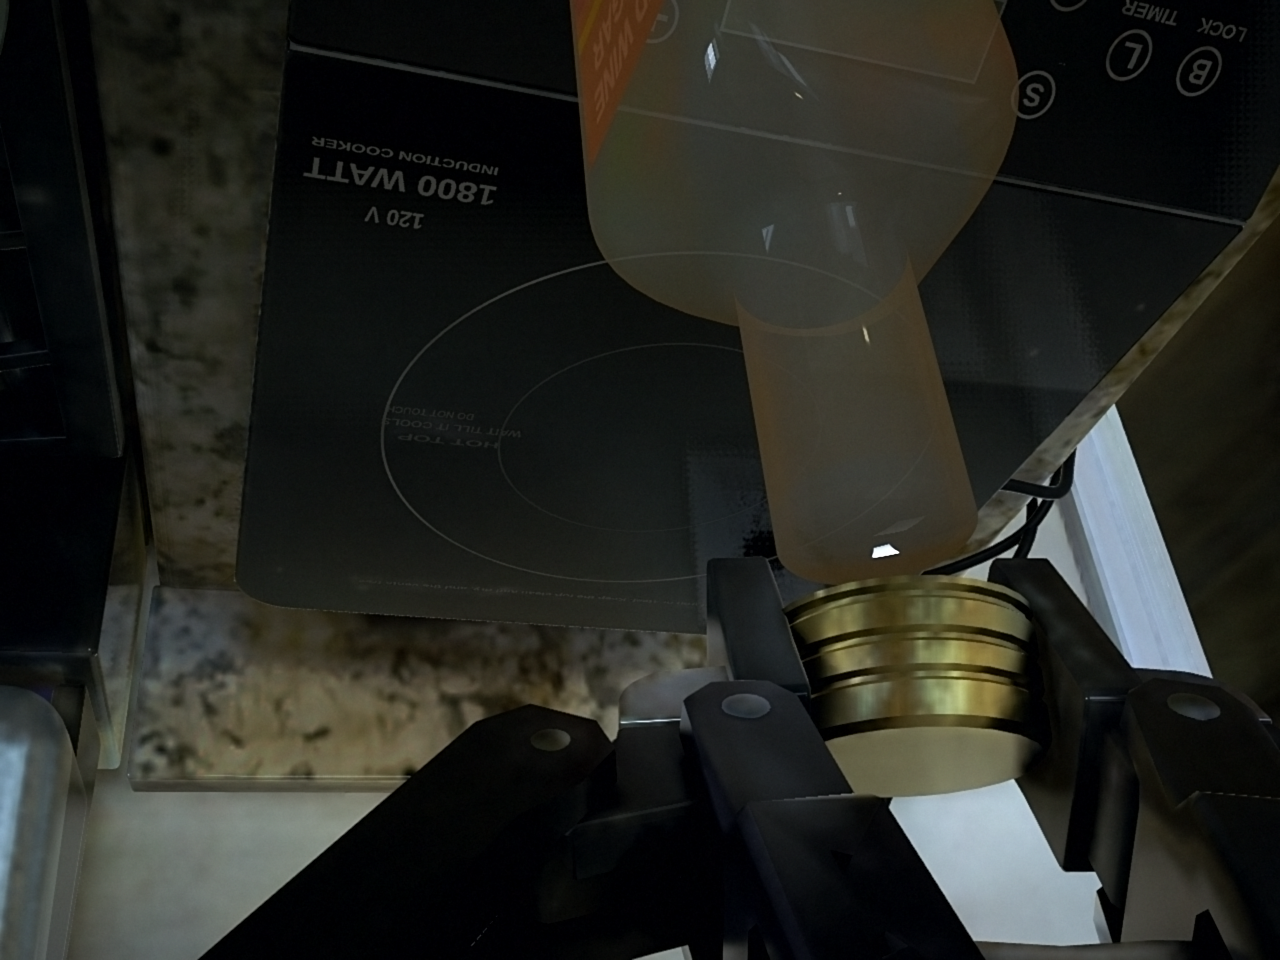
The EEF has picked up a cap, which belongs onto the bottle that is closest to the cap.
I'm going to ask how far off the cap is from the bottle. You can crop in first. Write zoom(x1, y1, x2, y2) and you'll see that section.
zoom(670, 430, 1070, 830)
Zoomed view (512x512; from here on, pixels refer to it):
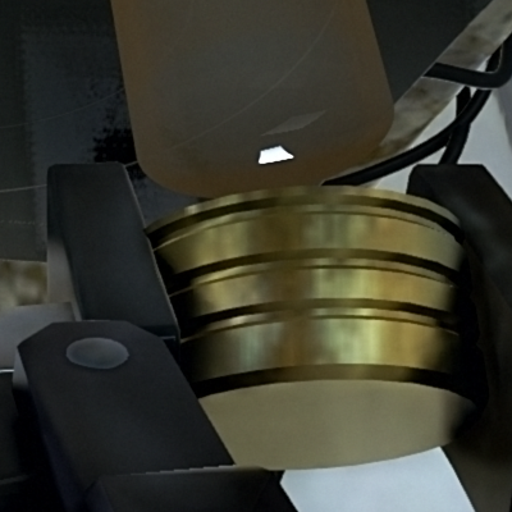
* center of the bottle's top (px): (264, 135)
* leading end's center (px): (290, 250)
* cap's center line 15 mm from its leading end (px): (307, 410)
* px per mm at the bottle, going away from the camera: 5.1
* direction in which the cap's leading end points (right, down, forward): [-0.01, -0.88, 0.47]
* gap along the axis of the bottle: 12.2 mm
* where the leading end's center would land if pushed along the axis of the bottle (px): (265, 137)

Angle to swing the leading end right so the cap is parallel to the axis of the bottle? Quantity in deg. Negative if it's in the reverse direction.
-5.6

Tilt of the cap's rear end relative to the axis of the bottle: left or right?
left

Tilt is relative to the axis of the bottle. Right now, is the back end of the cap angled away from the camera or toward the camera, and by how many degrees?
Away from the camera, 4.5 degrees

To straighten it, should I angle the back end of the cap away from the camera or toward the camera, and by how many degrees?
Toward the camera, 4.5 degrees
